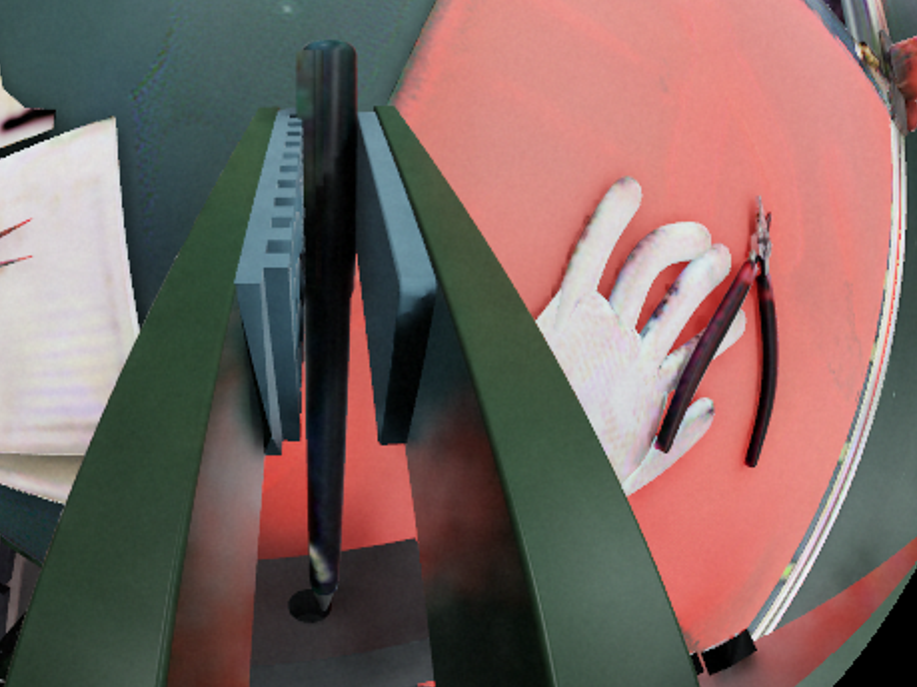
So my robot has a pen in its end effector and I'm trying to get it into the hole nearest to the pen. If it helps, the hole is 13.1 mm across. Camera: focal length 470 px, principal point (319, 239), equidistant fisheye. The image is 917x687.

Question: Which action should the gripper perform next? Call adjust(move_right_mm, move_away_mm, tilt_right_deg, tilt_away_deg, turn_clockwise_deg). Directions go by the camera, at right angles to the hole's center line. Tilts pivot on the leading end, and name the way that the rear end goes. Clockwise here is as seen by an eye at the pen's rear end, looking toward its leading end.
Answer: adjust(-4.1, 2.8, 0, 1, 0)
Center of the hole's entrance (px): (309, 605)
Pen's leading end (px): (323, 608)
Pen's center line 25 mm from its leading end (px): (324, 563)
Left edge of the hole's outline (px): (287, 605)
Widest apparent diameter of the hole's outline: 44 px
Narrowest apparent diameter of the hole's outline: 34 px
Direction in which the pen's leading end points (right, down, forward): [0.00, 0.97, 0.26]
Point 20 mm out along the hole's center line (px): (309, 570)
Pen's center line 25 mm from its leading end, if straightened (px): (324, 562)
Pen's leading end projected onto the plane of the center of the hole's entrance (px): (323, 613)
